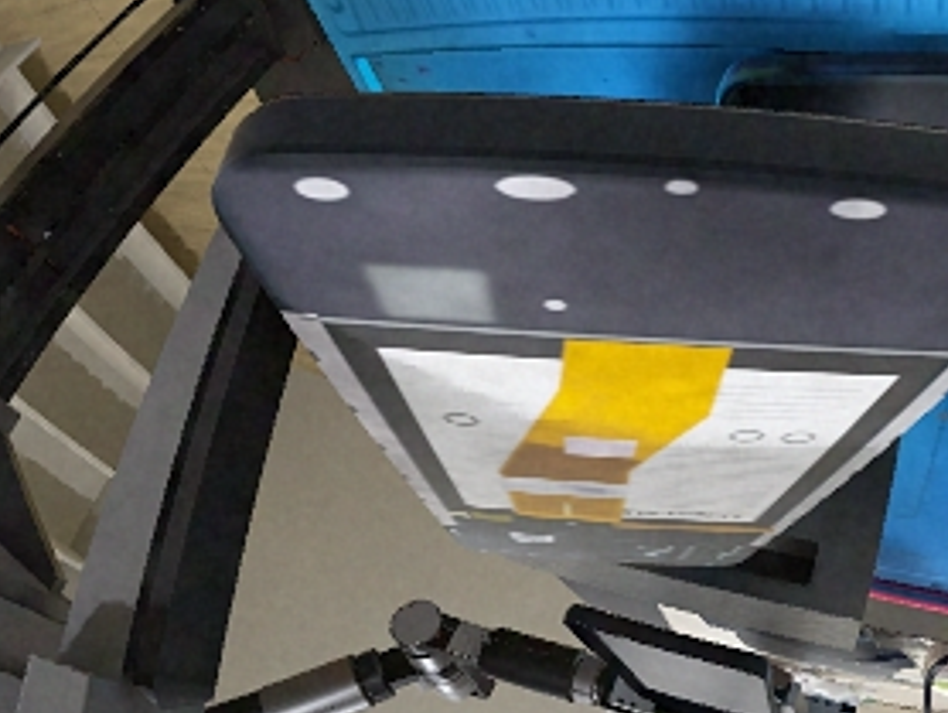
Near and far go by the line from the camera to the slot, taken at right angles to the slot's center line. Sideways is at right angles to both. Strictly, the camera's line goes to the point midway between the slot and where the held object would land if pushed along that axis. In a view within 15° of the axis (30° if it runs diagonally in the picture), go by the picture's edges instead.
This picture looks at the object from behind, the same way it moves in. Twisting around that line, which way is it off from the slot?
Counterclockwise.

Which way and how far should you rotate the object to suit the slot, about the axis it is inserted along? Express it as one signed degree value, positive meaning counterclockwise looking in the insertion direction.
-17°

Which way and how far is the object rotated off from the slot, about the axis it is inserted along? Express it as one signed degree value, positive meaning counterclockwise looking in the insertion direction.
+17°

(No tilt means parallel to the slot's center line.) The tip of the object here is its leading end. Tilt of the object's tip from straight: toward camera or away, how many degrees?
Away, 17°

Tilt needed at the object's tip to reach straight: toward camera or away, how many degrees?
Toward, 17°

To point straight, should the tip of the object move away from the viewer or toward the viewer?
toward

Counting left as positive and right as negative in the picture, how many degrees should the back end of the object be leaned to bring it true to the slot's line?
9°

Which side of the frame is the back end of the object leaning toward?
Right

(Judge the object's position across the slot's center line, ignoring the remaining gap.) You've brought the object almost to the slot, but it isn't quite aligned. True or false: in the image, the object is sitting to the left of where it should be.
True

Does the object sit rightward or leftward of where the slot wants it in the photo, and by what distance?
Leftward, 21.3 mm

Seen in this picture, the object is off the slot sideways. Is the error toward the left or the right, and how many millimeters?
Toward the left, 21.3 mm
